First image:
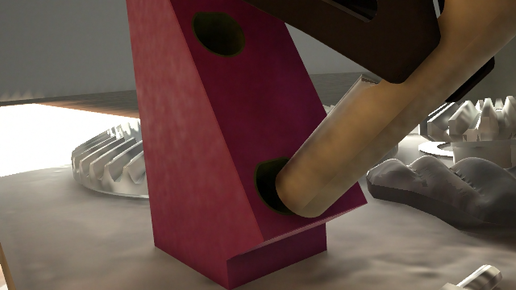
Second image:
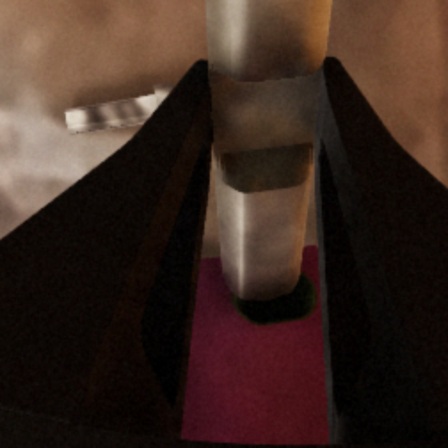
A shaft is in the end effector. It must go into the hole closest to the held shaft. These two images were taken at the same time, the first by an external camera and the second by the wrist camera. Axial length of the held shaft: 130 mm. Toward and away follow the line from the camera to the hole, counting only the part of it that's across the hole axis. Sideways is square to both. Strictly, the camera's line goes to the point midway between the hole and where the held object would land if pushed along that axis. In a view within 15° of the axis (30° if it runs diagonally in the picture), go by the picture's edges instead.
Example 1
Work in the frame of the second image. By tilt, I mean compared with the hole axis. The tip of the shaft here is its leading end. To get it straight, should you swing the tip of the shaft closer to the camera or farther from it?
closer
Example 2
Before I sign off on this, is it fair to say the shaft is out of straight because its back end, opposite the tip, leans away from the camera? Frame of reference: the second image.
No
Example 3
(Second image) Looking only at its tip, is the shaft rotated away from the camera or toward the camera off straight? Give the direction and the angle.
Away from the camera, 12°
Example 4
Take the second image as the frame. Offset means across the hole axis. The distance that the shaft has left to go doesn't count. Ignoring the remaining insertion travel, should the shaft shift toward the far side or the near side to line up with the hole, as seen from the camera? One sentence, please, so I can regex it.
It should shift toward the near side.
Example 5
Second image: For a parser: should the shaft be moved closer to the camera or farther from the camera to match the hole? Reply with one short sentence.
It should be moved closer to the camera.
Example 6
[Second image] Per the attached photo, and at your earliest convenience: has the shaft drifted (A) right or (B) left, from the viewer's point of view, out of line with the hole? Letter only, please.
B
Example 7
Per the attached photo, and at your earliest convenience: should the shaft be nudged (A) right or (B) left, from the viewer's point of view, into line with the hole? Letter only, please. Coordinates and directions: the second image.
A
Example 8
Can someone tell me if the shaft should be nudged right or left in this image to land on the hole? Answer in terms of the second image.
It should be nudged right.
